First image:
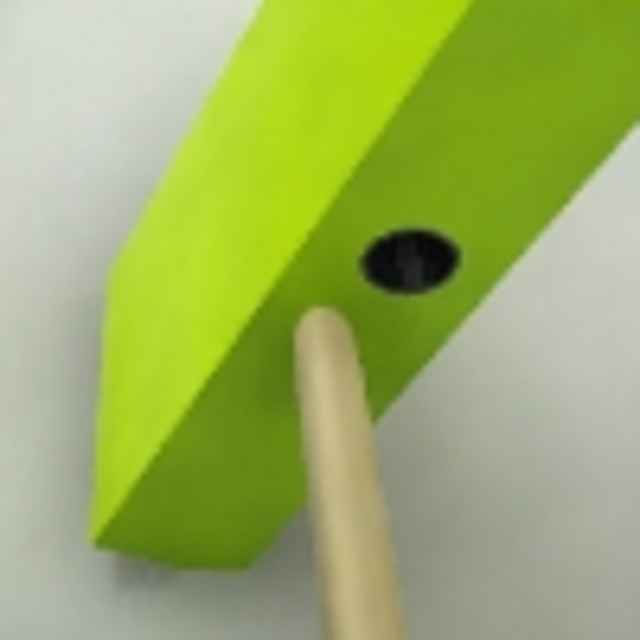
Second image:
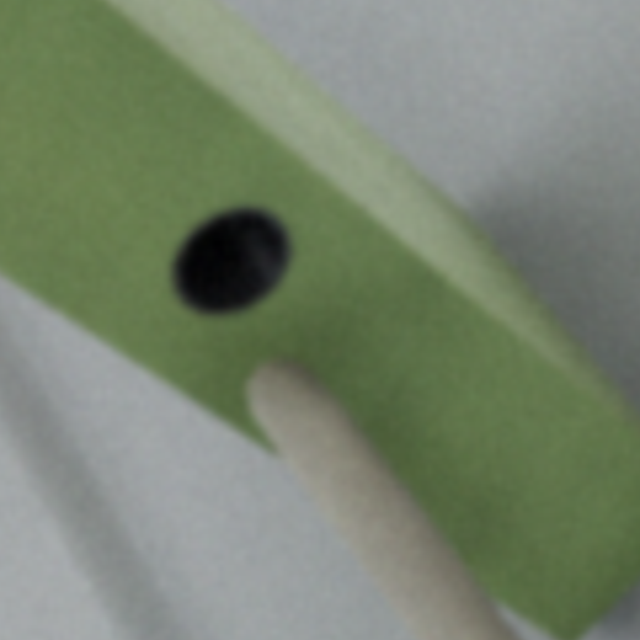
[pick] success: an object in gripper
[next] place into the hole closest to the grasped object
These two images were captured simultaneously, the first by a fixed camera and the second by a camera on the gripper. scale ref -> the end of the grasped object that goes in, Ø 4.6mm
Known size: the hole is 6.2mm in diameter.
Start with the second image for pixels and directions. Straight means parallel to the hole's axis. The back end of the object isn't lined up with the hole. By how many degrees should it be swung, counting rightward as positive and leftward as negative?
+2°

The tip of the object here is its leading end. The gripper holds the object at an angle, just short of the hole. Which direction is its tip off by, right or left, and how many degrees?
Right, 2 degrees

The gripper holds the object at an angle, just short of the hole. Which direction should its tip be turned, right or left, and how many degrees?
Left, 2 degrees

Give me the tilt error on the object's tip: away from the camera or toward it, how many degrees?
Away from the camera, 2°

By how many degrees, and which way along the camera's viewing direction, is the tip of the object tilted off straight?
2° away from the camera

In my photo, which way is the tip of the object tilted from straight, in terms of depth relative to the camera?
Away from the camera

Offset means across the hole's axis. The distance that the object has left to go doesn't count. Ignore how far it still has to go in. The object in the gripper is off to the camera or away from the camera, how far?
Away from the camera, 8 mm.
